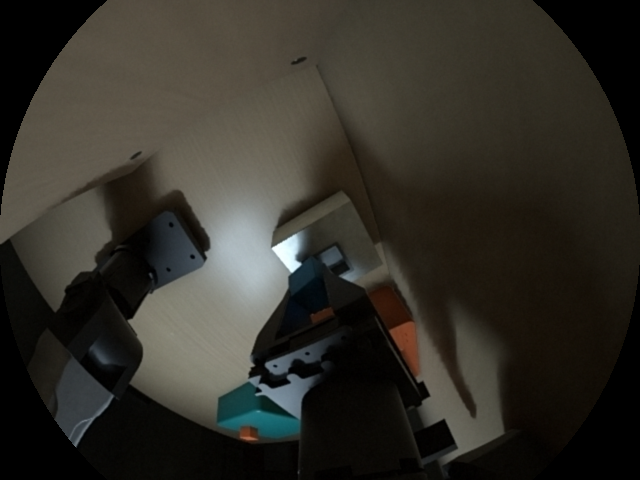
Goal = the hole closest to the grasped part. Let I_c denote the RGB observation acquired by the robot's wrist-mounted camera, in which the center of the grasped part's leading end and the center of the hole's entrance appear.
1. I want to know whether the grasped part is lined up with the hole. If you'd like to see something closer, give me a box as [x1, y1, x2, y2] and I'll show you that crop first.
[220, 210, 350, 340]
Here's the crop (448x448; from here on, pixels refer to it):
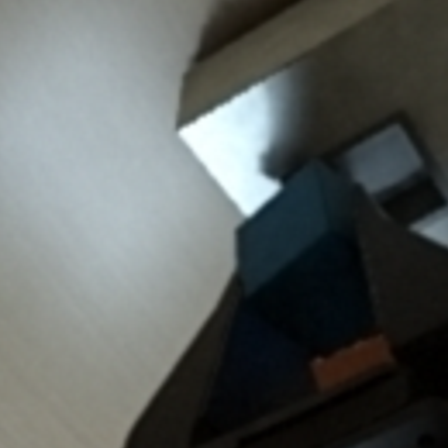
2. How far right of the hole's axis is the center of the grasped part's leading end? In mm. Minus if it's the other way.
-17
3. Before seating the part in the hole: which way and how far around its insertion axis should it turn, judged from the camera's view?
clockwise 14°
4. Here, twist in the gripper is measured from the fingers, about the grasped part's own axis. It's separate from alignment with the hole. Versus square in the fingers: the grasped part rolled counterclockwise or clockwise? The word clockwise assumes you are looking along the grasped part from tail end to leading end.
counterclockwise
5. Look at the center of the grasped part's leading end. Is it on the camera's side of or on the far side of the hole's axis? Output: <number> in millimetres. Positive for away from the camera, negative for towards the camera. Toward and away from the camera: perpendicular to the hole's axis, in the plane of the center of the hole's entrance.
-5
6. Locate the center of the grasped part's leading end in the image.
(313, 224)
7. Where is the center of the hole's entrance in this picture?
(373, 194)
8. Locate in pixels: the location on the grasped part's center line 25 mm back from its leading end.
(325, 287)
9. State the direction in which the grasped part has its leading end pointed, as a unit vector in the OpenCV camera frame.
[-0.14, -0.46, 0.87]
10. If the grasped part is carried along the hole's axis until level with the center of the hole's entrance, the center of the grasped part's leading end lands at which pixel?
(308, 192)
